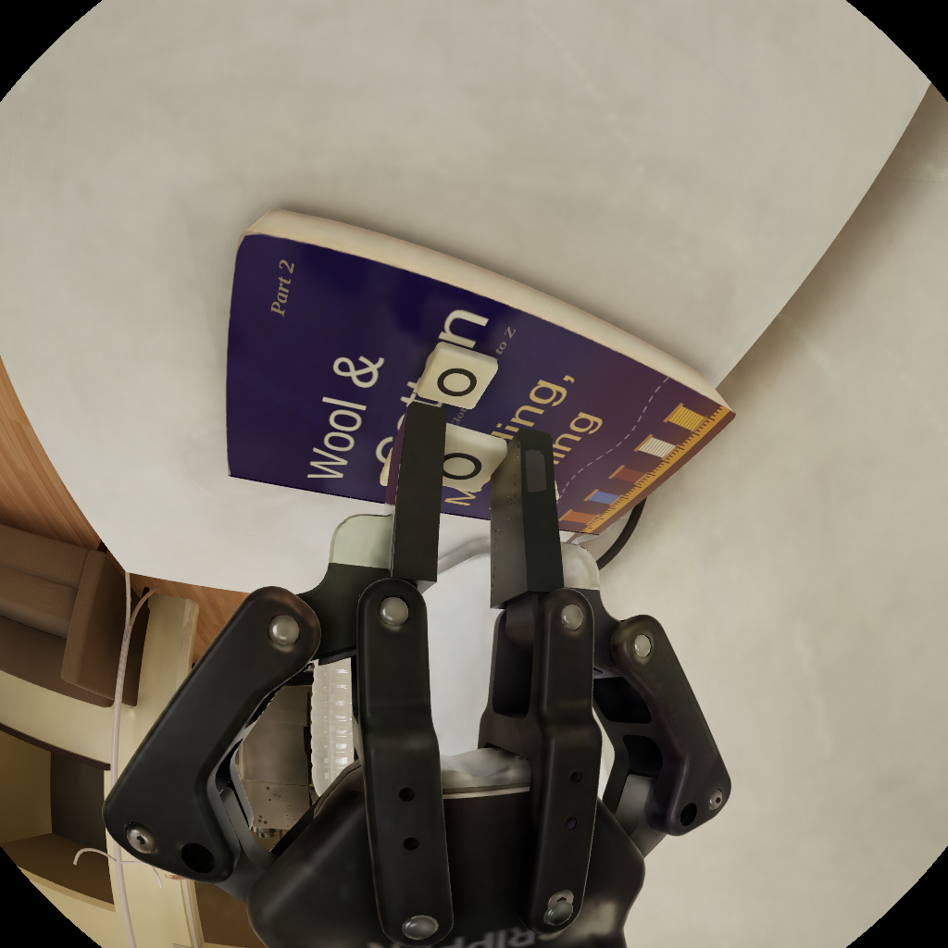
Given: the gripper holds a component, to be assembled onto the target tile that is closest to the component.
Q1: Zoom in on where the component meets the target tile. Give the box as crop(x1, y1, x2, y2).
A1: crop(320, 300, 550, 530)
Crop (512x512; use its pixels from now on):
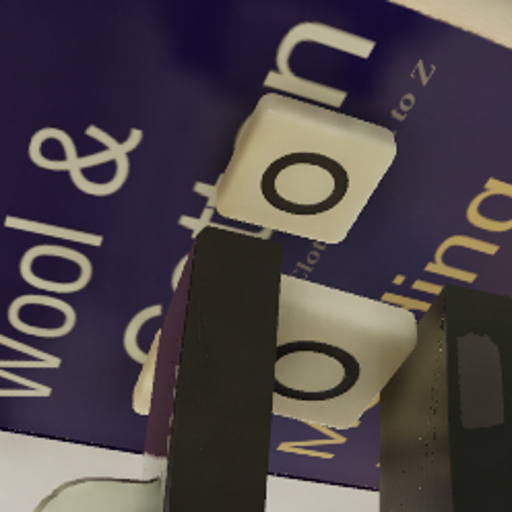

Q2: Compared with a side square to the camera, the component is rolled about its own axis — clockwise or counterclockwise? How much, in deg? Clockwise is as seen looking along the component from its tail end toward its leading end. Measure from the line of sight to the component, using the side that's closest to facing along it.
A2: 24° clockwise

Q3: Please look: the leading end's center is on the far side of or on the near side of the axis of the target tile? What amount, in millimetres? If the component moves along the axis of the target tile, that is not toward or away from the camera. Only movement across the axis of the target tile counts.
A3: 2.5 mm to the far side

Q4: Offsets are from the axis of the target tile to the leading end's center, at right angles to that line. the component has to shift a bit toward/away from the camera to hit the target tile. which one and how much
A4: toward, 2.5 mm

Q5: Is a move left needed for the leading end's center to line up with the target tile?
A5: no

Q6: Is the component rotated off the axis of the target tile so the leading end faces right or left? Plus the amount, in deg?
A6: 4° right

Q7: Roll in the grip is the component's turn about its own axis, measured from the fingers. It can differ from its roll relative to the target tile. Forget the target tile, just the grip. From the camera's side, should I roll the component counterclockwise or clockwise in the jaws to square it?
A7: counterclockwise

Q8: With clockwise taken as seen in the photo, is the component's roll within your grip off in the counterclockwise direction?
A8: No

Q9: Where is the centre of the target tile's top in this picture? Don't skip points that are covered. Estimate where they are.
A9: (305, 183)

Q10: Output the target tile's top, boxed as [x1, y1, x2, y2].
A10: [211, 107, 403, 249]

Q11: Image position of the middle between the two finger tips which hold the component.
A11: (332, 313)

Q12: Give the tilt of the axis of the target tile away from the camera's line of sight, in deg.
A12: 40

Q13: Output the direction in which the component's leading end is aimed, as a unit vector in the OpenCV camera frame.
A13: [-0.04, -0.79, 0.61]

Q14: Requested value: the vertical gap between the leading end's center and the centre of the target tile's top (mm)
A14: 25.3

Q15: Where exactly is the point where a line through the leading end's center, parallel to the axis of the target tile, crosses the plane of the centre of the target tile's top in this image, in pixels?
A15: (292, 199)

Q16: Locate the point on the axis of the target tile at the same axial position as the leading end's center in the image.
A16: (324, 326)
